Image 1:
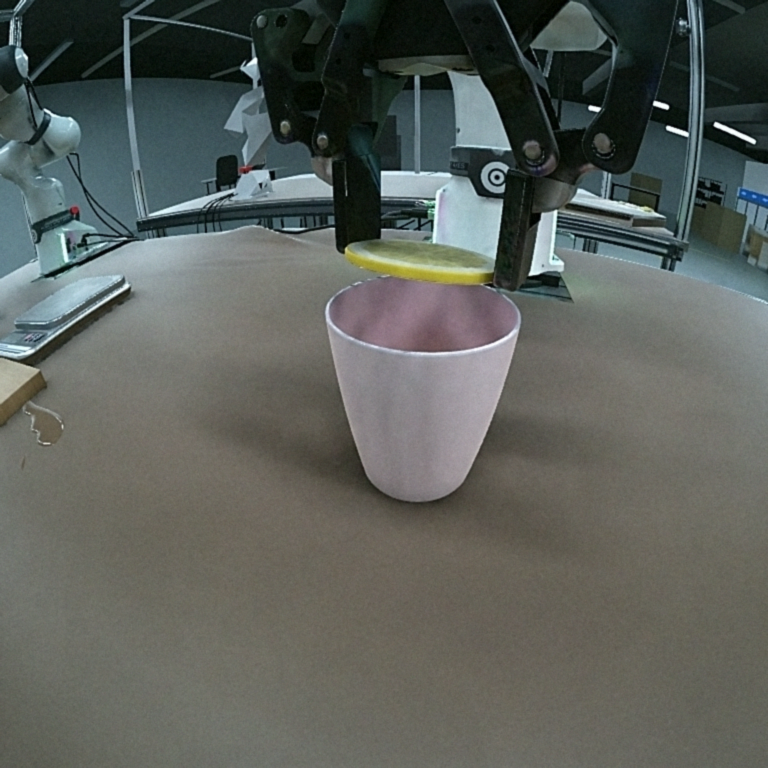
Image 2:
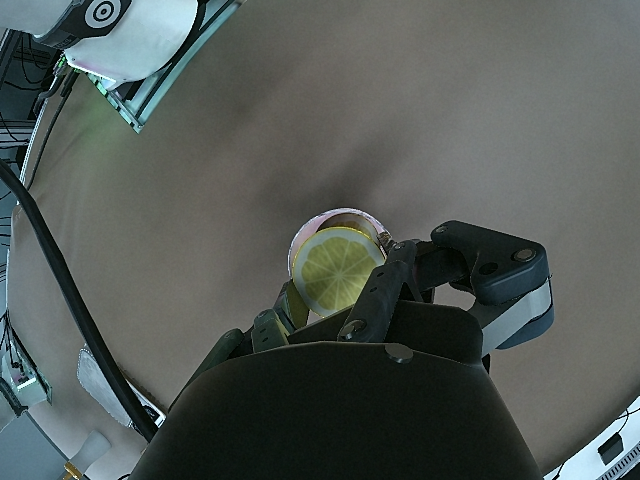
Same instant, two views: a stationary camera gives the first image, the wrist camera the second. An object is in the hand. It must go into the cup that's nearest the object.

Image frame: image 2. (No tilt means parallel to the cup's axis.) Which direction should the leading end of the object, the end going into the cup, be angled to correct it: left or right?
left

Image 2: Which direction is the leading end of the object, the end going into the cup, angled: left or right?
right

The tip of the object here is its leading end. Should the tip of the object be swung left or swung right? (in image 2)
It should be swung left.

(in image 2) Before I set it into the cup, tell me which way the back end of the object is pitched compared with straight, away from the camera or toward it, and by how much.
Toward the camera by 7°

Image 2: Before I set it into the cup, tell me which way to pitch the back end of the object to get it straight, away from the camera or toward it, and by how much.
Away from the camera by 7°

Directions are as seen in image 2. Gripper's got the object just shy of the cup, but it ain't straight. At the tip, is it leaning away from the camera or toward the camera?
Away
